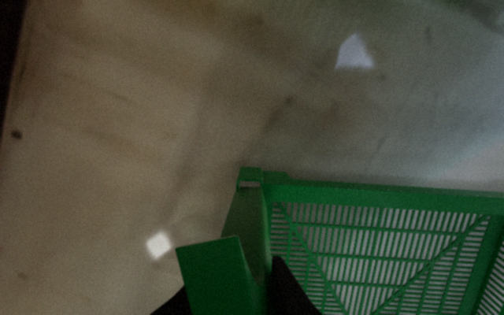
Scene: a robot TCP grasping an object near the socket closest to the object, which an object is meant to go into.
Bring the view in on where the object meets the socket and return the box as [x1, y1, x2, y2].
[200, 150, 300, 250]
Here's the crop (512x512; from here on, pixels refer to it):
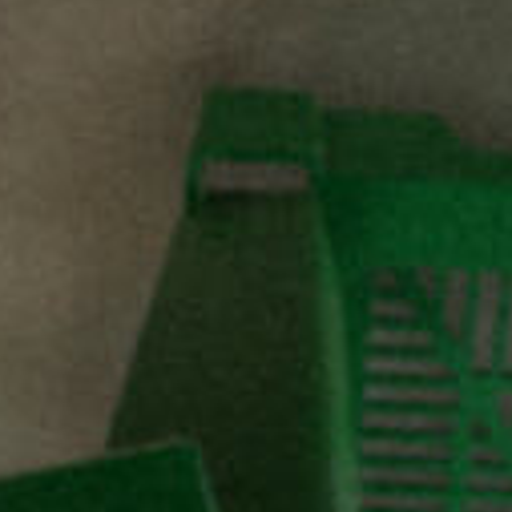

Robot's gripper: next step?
Swing the object's tail end 11° away from the camera, pivoting on its leading end. Turn it 16° clockwise, as seen from its tail end. Shift the object 2.2 mm left and 4.4 mm towards the camera. Then push it straight in.

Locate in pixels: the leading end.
[264, 250]

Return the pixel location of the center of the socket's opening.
[251, 215]

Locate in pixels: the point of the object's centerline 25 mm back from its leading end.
[259, 304]

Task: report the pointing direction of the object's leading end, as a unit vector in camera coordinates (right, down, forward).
[0.02, -0.13, 0.99]

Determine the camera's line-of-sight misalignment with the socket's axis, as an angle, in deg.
25°

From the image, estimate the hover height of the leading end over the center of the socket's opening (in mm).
2.0 mm

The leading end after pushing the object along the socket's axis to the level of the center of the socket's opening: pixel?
[264, 244]

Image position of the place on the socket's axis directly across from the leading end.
[250, 221]

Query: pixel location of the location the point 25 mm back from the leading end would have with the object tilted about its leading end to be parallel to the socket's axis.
[257, 339]
